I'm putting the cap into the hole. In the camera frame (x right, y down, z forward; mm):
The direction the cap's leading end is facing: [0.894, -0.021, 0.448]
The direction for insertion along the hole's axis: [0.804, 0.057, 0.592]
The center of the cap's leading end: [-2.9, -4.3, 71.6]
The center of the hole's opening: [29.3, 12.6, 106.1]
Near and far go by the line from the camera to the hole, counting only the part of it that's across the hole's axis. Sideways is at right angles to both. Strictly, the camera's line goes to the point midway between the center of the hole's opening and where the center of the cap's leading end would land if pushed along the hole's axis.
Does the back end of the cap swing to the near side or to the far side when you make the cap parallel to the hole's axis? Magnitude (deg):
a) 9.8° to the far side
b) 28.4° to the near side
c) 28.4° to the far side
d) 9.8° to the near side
d
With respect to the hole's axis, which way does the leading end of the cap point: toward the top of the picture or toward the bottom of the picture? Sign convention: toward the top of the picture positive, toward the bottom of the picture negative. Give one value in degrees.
4.3
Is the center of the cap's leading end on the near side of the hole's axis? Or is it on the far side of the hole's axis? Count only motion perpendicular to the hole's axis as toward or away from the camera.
near side
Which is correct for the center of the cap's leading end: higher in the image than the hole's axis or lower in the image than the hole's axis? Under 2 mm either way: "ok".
higher
